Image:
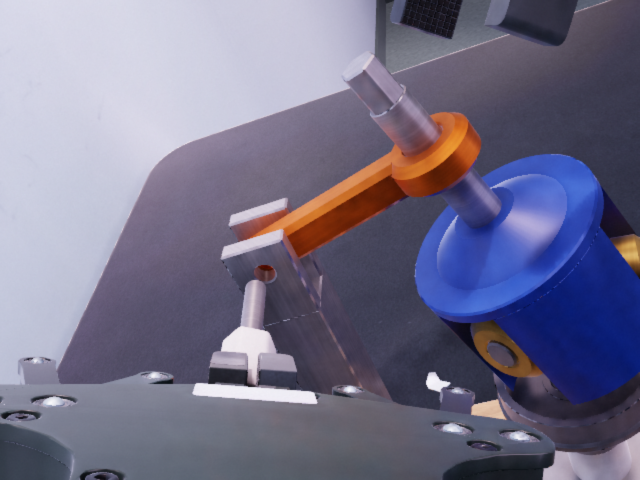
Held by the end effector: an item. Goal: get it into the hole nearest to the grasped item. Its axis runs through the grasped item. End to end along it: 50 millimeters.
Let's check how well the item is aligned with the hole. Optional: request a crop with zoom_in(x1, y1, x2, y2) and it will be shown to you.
zoom_in(190, 220, 340, 370)
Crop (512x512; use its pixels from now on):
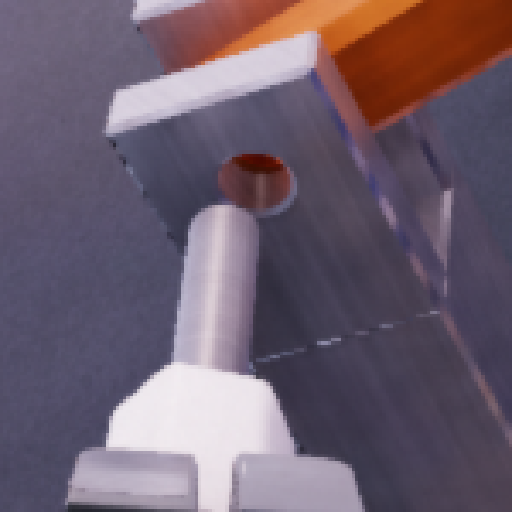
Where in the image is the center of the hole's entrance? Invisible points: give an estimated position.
[254, 184]
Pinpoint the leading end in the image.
[225, 228]
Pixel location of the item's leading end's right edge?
[259, 233]
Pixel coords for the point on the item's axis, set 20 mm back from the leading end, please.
[210, 367]
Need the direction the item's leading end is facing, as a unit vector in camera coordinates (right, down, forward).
[-0.01, -0.50, 0.87]
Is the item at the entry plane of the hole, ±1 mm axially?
No
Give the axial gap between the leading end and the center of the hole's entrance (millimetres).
6.4
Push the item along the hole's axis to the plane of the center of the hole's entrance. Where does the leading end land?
[233, 179]
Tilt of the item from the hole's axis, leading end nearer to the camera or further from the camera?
Further
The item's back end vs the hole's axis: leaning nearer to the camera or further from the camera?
Nearer
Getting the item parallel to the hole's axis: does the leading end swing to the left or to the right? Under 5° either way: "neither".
neither
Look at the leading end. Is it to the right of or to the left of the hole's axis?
Left
